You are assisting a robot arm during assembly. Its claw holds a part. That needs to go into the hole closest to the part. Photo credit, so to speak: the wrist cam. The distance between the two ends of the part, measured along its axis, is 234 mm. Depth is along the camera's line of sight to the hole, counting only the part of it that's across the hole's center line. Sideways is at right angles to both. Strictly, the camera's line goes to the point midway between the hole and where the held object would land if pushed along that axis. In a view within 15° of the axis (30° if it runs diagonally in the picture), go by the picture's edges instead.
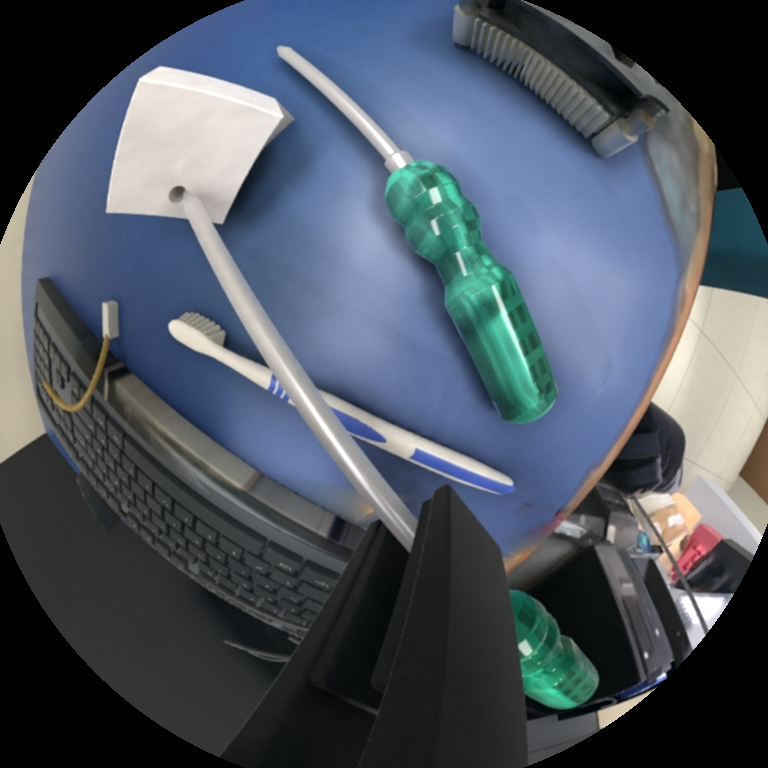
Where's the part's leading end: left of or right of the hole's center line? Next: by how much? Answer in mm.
Right, 3.0 mm
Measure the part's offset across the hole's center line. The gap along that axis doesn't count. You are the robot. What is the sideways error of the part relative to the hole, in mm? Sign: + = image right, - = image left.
+3.0 mm
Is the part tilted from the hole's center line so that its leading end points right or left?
Left
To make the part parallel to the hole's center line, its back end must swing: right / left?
Left
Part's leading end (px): (185, 192)
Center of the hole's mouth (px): (177, 194)
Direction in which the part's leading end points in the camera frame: [-0.61, -0.79, 0.06]
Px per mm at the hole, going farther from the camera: 2.4
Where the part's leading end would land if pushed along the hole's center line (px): (186, 190)
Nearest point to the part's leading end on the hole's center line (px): (177, 196)
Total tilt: 18°
